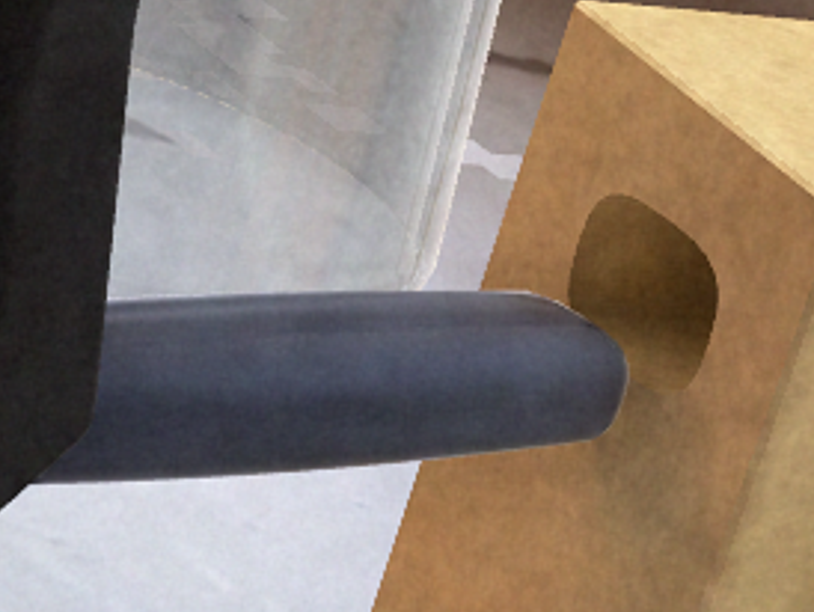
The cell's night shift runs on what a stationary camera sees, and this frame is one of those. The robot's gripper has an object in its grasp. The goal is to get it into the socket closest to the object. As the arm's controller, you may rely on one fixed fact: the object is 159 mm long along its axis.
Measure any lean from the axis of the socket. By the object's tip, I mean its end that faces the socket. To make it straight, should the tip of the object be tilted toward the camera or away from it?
The tip should be tilted 9° toward the camera.
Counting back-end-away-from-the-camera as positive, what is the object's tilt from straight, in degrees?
-9 degrees
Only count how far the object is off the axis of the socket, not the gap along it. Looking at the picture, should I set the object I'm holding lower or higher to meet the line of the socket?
higher
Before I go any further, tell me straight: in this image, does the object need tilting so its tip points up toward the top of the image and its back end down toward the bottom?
No
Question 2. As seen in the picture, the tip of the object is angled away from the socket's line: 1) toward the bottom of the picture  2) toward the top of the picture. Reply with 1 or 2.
2
